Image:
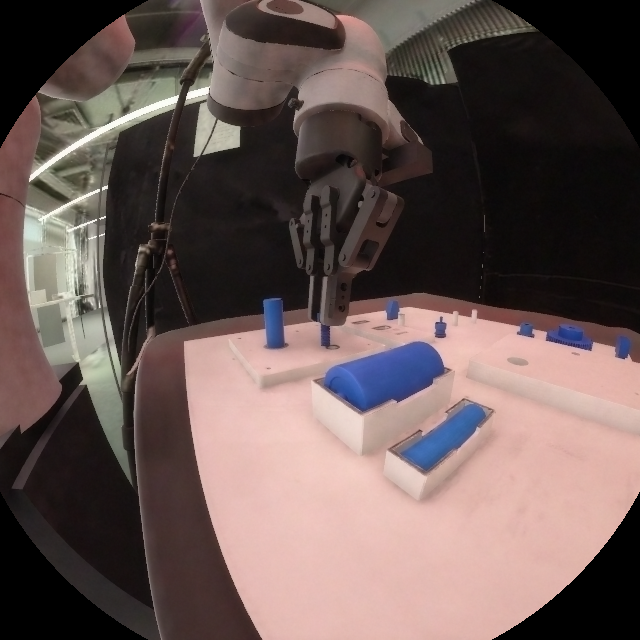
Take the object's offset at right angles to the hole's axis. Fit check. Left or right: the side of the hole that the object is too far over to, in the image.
Left
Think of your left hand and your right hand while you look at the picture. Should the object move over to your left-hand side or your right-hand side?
It should move over to the right-hand side.
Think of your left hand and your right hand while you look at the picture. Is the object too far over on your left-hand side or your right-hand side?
It's too far over on the left-hand side.
